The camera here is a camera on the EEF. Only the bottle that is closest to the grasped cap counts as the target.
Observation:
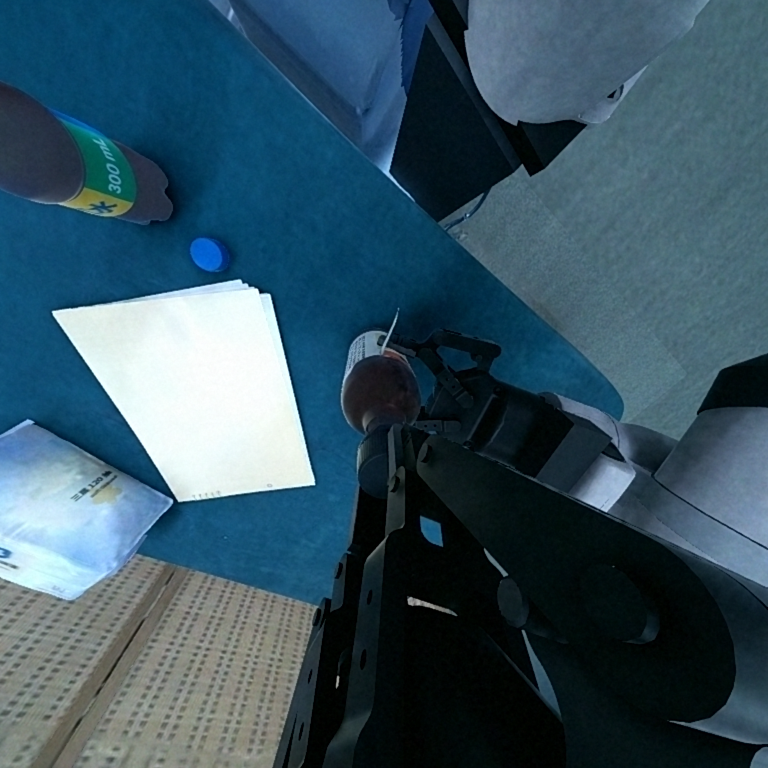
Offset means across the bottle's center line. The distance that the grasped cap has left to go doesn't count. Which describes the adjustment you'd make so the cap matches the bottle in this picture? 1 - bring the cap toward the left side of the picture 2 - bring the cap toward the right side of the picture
2
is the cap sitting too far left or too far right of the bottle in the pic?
too far left
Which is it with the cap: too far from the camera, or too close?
Too close to the camera, 7.8 mm.
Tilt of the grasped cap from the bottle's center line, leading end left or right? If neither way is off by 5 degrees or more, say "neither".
neither
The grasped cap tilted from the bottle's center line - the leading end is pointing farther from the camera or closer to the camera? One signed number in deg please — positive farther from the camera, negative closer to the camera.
1
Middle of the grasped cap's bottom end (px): (385, 451)
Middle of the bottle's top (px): (386, 437)
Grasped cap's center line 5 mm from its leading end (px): (386, 457)
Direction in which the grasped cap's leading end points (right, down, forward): [-0.06, -0.39, 0.92]
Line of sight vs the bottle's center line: 36 degrees
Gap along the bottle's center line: 22.7 mm
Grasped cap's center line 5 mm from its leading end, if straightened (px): (386, 458)
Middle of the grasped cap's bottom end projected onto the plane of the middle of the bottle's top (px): (383, 427)
